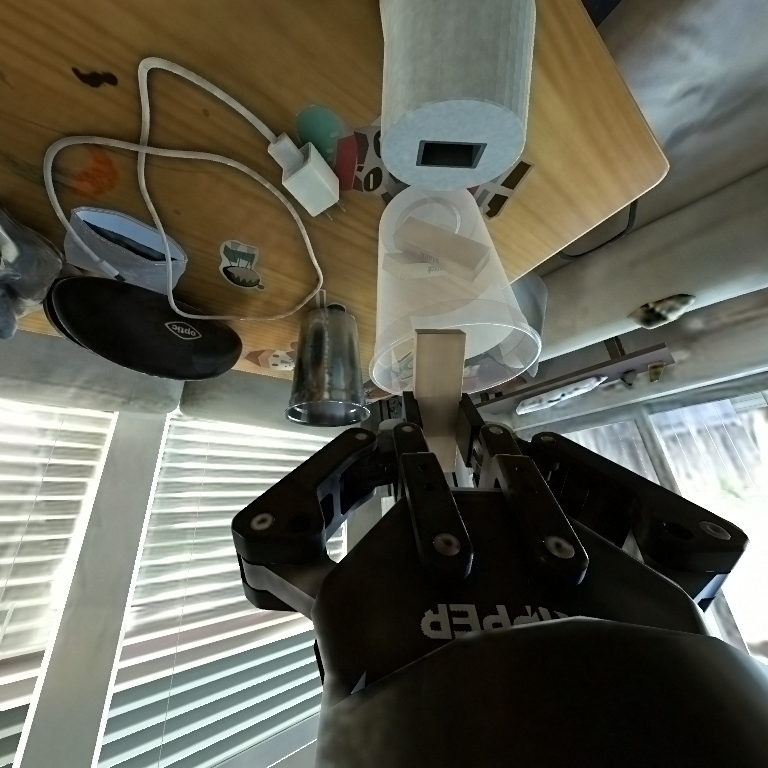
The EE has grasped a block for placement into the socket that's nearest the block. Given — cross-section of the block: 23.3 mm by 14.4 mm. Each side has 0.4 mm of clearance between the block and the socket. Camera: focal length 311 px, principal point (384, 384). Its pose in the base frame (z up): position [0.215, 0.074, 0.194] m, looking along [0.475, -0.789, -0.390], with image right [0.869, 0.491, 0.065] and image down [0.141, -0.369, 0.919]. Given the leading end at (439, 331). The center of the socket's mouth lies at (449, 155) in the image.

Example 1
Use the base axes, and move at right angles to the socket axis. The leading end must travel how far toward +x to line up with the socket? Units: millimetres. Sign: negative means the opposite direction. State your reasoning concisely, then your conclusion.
Move to the right ≈ -0.5 mm, along [0.79, 0.59, 0.18]
Move away from the viewer ≈ -4.2 mm, along [0.60, -0.66, -0.45]
x: -0.5 × 0.79 + -4.2 × 0.6 = -2.9 mm
Answer: -2.9
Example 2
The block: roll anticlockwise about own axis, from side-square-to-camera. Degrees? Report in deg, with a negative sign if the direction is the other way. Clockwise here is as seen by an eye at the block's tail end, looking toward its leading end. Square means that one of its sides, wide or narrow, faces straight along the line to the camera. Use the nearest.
-10
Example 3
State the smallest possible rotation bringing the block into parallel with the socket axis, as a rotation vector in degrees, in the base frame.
[-10, -8, -3]
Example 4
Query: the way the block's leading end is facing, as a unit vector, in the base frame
[-0.28, 0.60, -0.75]
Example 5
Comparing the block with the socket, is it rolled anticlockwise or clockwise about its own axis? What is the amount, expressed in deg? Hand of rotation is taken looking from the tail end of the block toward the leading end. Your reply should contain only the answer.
0°
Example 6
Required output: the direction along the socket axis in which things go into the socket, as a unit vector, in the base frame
[-0.15, 0.47, -0.87]
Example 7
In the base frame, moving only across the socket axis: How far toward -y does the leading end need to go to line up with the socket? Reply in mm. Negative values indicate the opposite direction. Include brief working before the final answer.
Move to the right ≈ -0.5 mm, along [0.79, 0.59, 0.18]
Move away from the viewer ≈ -4.2 mm, along [0.60, -0.66, -0.45]
y: -0.5 × 0.59 + -4.2 × -0.66 = 2.5 mm
Answer: -2.5
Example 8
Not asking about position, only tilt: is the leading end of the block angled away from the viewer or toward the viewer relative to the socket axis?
Toward
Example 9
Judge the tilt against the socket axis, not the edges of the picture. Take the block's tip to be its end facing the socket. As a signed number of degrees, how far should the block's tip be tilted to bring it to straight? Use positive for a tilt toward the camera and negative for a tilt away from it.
-13°
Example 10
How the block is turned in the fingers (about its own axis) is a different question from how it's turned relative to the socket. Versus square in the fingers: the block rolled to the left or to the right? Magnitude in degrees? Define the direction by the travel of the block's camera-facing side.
0°
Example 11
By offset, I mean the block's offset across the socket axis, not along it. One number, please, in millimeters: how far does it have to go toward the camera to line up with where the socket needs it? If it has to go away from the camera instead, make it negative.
+4.2 mm
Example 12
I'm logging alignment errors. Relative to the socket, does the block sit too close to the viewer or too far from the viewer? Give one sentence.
It sits too far from the viewer.
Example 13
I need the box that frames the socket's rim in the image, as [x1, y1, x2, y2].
[420, 142, 481, 166]
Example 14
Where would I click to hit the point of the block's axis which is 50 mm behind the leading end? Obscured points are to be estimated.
(434, 424)
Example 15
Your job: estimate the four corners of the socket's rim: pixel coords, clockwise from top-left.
(424, 142), (481, 145), (471, 166), (420, 164)
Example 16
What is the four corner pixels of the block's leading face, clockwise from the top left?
(414, 328), (460, 329), (467, 333), (416, 333)
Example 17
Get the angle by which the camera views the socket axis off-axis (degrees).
59°
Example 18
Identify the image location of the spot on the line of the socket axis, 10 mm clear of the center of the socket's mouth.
(448, 178)
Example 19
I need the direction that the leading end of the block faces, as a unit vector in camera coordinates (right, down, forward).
[0.00, -0.95, -0.31]
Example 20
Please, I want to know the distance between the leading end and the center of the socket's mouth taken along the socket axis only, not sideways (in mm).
77.7 mm
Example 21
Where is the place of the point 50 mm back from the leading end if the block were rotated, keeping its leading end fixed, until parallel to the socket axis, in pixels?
(433, 431)
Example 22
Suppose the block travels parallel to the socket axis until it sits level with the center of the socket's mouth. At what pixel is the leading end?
(450, 161)
